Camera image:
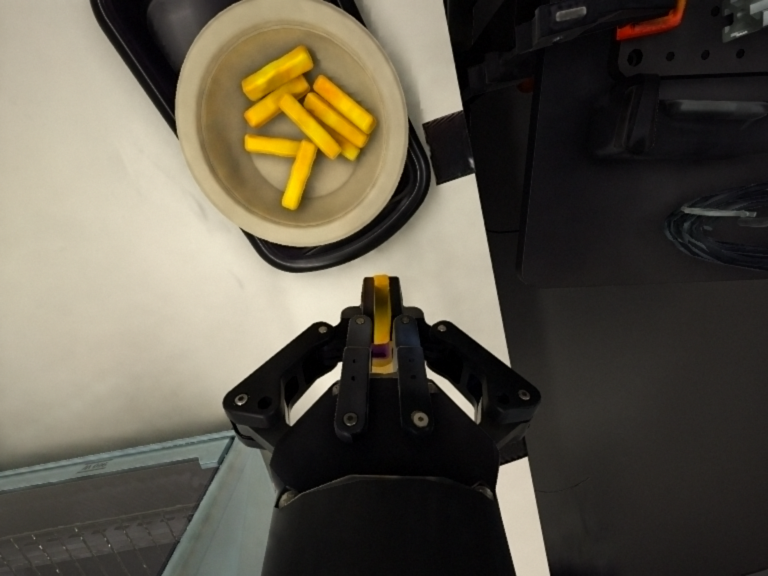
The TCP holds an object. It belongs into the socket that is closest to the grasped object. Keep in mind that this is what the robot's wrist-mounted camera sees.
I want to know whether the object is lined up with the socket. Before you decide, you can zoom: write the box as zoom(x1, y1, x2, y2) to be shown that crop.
zoom(320, 300, 430, 410)
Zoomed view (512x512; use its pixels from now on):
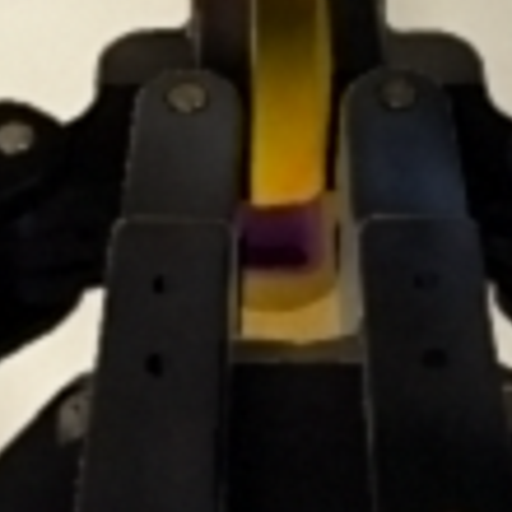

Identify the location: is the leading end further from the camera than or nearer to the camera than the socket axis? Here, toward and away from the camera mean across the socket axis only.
nearer

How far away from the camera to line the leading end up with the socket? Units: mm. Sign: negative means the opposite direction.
5

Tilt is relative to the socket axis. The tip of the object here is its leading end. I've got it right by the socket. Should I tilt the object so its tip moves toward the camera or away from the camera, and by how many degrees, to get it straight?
Tip away from the camera, 15°

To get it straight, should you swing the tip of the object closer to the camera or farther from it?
farther

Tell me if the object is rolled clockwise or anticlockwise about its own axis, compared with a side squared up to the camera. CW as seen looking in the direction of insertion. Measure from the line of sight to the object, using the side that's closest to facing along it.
anticlockwise

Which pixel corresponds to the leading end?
[278, 183]

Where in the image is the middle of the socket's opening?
[271, 230]

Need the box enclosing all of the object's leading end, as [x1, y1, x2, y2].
[237, 153, 320, 213]

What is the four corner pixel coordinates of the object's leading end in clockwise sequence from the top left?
[237, 161], [306, 153], [320, 205], [248, 213]

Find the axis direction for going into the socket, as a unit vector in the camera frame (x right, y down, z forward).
[-0.03, 0.61, 0.79]

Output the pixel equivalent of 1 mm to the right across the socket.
6.0

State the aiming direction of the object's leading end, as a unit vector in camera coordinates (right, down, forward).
[-0.03, 0.79, 0.61]

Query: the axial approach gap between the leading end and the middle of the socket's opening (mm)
26

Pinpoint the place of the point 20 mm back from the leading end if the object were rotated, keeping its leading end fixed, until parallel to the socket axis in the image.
[281, 114]

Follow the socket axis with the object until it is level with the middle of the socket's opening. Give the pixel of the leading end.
[274, 258]
